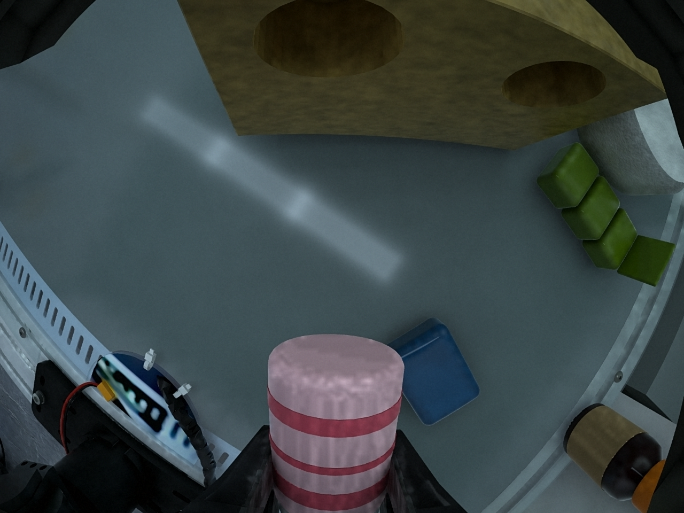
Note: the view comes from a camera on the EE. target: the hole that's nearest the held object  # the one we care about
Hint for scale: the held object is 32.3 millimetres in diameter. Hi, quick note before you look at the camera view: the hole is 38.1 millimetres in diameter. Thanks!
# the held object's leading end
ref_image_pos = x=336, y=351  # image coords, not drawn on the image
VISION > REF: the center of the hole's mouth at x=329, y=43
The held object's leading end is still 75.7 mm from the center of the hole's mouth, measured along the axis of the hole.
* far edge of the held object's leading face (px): x=336, y=331
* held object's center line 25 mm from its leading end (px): x=332, y=438
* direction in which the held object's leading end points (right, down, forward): [0.05, -1.00, -0.07]
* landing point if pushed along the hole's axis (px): x=329, y=43
